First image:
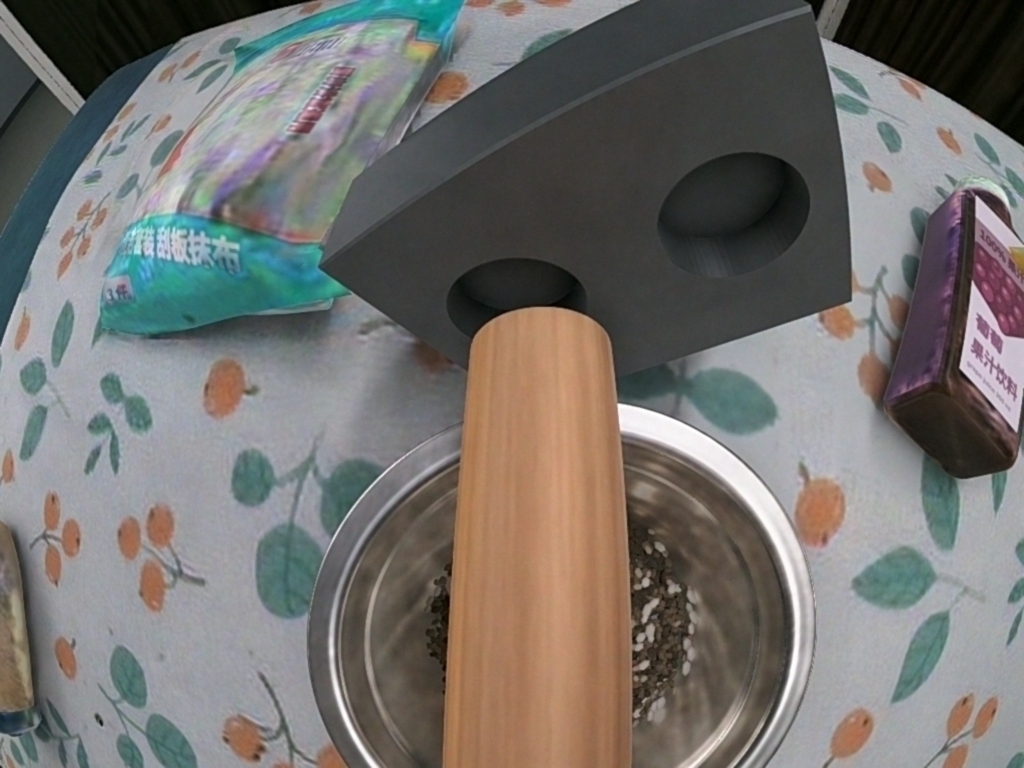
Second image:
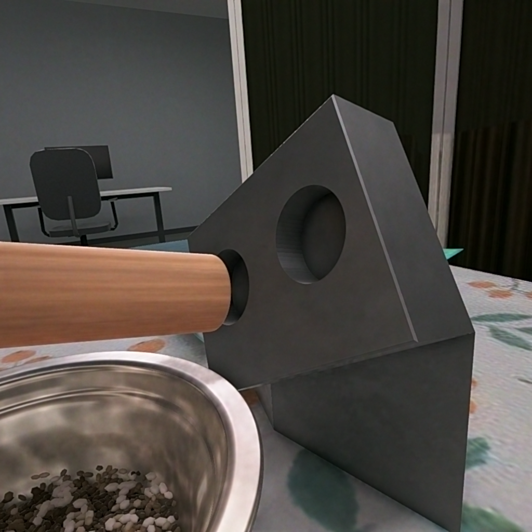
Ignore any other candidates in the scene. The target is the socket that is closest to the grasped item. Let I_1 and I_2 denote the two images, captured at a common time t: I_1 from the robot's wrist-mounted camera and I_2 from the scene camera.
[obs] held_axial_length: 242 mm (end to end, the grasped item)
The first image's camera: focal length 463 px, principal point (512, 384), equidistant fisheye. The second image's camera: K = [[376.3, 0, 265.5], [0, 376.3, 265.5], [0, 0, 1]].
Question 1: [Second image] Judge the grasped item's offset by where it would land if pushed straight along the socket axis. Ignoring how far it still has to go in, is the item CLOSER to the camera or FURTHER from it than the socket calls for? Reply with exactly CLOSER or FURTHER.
CLOSER
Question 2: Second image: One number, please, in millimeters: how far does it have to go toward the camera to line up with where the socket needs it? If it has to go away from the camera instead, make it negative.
-4.1 mm
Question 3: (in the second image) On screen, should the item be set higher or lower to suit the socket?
higher
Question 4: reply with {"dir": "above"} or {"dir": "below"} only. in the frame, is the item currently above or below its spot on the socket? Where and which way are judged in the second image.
{"dir": "below"}
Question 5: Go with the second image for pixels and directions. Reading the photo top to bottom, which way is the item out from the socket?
Toward the bottom
